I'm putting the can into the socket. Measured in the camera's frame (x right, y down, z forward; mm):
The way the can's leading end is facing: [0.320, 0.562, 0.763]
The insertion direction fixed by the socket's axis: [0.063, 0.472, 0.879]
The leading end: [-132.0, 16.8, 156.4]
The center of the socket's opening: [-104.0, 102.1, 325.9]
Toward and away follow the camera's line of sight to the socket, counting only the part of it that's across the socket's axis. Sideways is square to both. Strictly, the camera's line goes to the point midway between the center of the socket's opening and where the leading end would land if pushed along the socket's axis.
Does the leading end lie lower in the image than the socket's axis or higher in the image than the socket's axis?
lower

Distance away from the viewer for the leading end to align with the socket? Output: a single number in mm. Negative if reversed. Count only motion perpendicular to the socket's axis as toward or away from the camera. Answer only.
-12.4

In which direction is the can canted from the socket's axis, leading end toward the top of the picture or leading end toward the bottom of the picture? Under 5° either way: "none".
none

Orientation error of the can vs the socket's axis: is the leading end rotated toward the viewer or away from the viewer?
toward
